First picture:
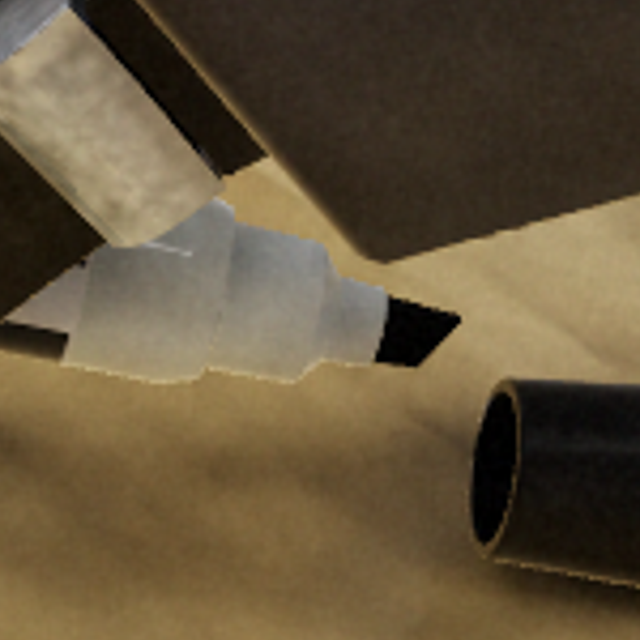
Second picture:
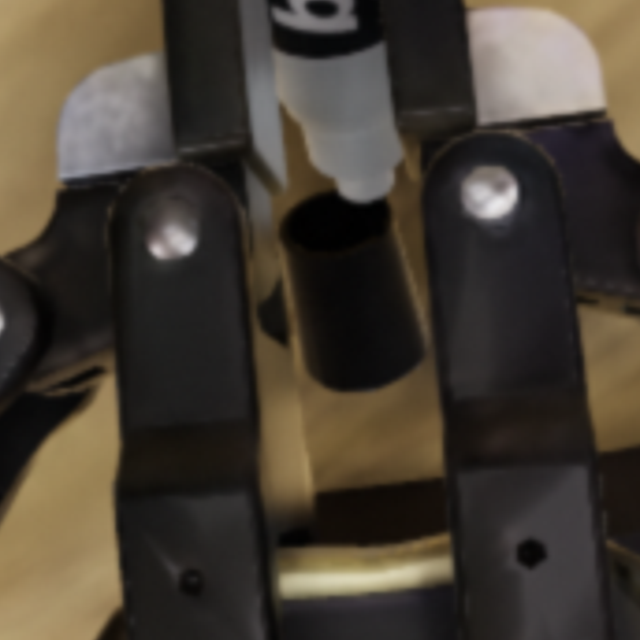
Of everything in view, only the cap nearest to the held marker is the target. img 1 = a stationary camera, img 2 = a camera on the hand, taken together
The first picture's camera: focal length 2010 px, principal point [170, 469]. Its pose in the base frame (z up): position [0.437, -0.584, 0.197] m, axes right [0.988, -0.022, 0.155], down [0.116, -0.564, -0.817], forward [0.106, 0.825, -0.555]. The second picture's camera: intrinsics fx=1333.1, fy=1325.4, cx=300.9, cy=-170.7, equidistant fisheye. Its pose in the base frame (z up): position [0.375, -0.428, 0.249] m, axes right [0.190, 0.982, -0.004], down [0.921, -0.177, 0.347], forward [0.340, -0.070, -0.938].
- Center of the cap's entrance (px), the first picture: [493, 467]
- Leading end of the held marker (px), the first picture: [455, 334]
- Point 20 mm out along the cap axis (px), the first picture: [260, 439]
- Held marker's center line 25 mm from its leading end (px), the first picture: [165, 272]
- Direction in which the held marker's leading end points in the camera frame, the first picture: [0.97, 0.19, 0.13]
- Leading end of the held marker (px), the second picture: [375, 228]
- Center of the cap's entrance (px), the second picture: [335, 221]
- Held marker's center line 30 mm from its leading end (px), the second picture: [338, 34]
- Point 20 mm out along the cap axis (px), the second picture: [306, 97]
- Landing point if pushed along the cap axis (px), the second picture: [381, 256]
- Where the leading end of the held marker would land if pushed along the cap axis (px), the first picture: [509, 341]
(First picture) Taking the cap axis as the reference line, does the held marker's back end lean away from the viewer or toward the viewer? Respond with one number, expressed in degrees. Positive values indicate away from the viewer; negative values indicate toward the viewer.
-1
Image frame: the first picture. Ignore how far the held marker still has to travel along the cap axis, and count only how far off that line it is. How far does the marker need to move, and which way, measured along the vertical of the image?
10.7 mm toward the bottom
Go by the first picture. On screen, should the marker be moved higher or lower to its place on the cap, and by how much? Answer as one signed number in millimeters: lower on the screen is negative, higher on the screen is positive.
-10.7 mm
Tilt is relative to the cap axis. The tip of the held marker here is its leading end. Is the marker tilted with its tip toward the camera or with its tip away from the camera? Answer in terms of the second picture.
It's tilted 5° with its tip away from the camera.
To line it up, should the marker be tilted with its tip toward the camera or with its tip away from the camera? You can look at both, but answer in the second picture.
Tilt it 5° with its tip toward the camera.
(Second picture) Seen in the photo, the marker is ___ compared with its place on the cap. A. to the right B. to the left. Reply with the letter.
A
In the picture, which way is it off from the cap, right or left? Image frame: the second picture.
right
